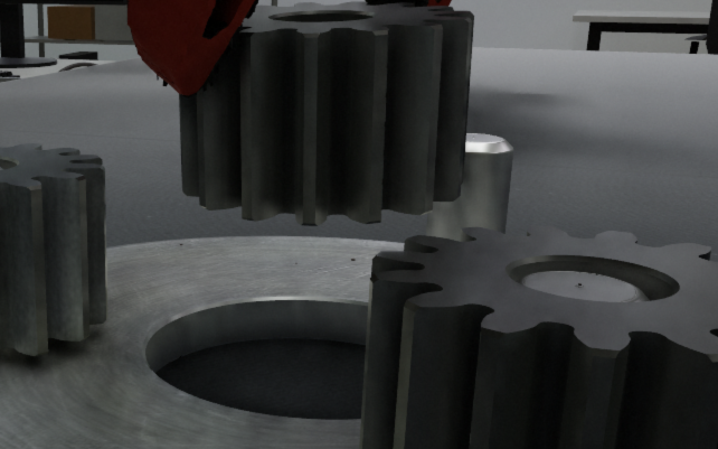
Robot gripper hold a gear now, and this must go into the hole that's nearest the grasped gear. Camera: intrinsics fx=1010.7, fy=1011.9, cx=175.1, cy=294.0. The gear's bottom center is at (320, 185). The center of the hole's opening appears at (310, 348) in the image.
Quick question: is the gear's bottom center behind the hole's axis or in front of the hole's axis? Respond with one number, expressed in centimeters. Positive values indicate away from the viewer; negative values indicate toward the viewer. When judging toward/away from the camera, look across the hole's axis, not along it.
0.86
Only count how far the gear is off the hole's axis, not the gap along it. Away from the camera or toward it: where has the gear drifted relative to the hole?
Away from it
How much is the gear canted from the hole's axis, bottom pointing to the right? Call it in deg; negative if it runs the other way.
2
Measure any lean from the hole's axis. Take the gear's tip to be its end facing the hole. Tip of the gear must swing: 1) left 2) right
1
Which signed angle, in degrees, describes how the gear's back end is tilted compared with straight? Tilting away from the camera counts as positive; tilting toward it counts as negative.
-4°
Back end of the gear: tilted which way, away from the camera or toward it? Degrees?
Toward the camera, 4°
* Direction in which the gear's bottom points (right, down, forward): [0.04, 0.93, 0.36]
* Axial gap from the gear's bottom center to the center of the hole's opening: 2.34 cm
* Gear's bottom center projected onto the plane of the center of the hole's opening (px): (313, 329)
